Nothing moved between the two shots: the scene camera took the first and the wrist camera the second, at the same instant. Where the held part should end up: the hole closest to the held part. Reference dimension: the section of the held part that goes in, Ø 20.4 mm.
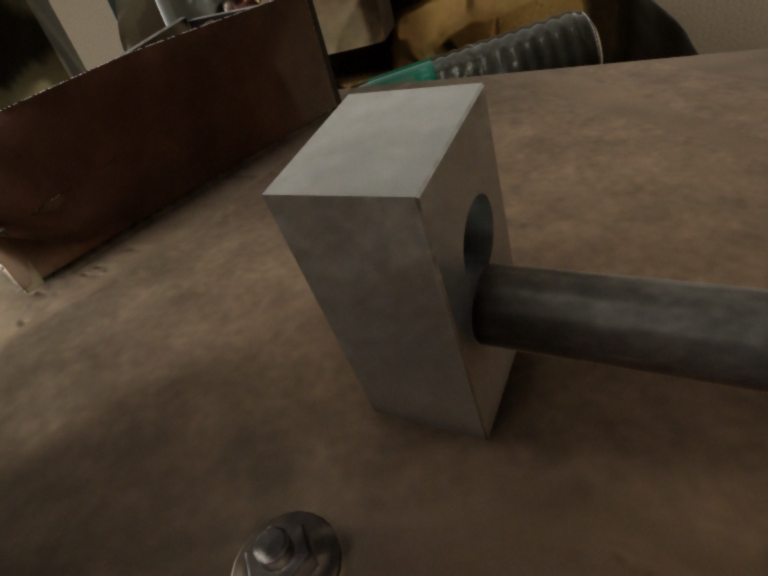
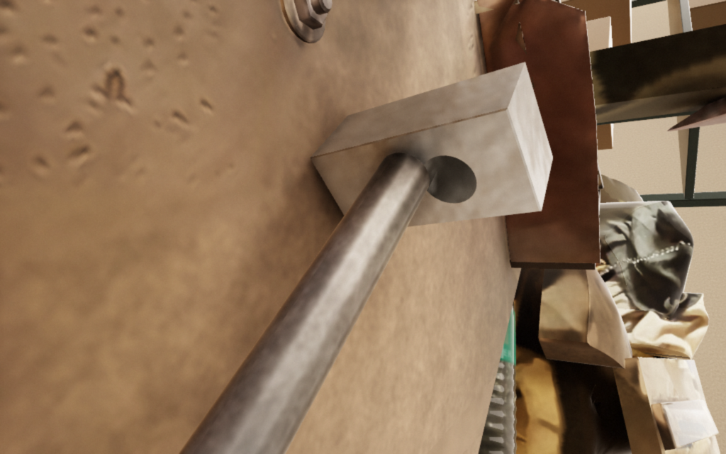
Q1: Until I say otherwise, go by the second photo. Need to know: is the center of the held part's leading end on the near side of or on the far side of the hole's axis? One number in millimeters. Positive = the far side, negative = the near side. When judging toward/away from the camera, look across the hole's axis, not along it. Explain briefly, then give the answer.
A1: The second photo: leading end at [405, 174], hole at [448, 180]
The first photo: leading end at [485, 303], hole at [479, 239]
Let g be the gap along the axis, d the offset away from the second photo's camera, and s the offset to the right in the second photo
s ≈ -15.2 mm
In the second photo it looks 4.6 mm out along the axis: 0.63 g + 0.78 d + 0.05 s = 4.6
In the first photo it looks 2.5 mm out along the axis: 0.95 g + 0.32 d + 0.02 s = 2.5
Solving: g = 0.9 mm, d = 6.2 mm
Final answer: +6.2

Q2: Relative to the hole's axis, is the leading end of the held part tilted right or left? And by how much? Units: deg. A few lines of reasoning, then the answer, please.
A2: Leading end at [405, 174]
50 mm back along its center line: [349, 264]
If it were straight, that would be at [352, 267]
The difference has a component of 3.6 px left
At about 3.24 px/mm, that's 3.6 / 3.24 = 1.1 mm
Its tail end leans asin(1.1 / 50) = 1° that way, so its leading end points right
Final answer: Right, 1°

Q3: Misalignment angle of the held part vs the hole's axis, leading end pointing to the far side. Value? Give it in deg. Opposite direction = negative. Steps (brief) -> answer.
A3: If it were straight, the held part would be seen about 41° from end-on
It's seen about 40° from end-on
Its tail end leans 41 - 40 = 1° to the near side, so its leading end points to the far side
Final answer: +1
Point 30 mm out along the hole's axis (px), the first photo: [619, 246]
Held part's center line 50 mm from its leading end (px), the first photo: [726, 335]
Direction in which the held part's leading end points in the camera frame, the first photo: [-0.87, -0.12, 0.48]
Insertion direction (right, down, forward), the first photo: [-0.88, -0.09, 0.47]
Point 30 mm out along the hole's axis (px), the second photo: [423, 233]
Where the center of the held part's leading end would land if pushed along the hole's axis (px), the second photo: [405, 173]
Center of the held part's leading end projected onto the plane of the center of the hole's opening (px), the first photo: [482, 303]

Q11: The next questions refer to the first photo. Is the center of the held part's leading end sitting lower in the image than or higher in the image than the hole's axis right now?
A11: Lower

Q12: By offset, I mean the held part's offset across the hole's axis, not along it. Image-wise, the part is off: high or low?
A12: Low
